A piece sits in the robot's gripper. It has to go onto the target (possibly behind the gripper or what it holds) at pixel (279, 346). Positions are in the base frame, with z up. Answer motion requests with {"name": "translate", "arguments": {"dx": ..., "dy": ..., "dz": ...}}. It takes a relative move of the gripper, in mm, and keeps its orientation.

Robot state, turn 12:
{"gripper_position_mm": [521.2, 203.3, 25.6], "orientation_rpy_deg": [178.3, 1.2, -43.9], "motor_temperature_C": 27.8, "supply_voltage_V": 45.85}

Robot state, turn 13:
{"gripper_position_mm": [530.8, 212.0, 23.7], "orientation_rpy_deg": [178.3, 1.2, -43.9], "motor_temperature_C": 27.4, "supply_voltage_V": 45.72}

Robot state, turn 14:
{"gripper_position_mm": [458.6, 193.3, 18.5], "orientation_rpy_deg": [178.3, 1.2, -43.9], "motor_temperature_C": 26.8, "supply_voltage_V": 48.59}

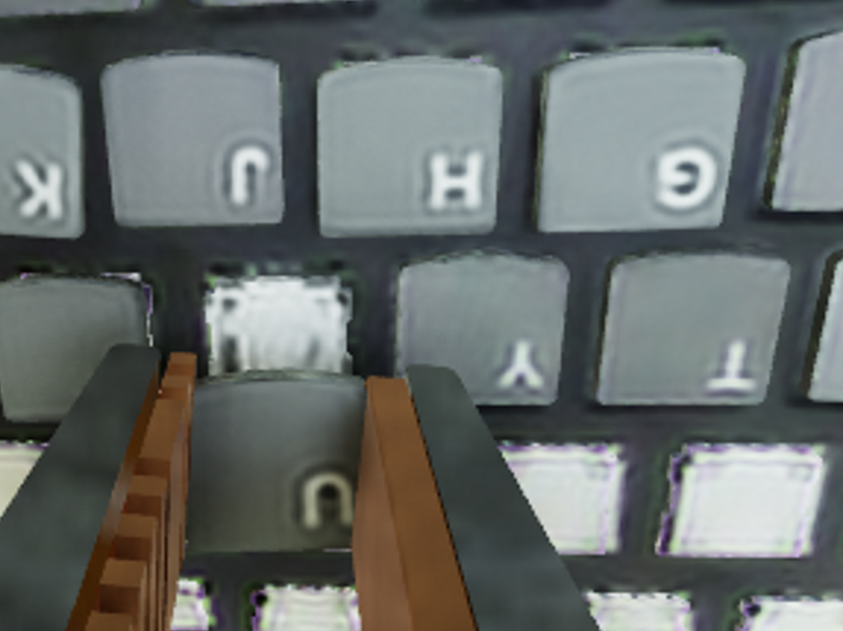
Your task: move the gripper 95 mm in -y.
{"name": "translate", "arguments": {"dx": 0.0, "dy": -95.0, "dz": 0.0}}

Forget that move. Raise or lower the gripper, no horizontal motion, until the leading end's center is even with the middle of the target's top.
{"name": "translate", "arguments": {"dx": 0.0, "dy": 0.0, "dz": -15.0}}

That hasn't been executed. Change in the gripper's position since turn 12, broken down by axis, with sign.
[-62.6, -10.0, -7.1]
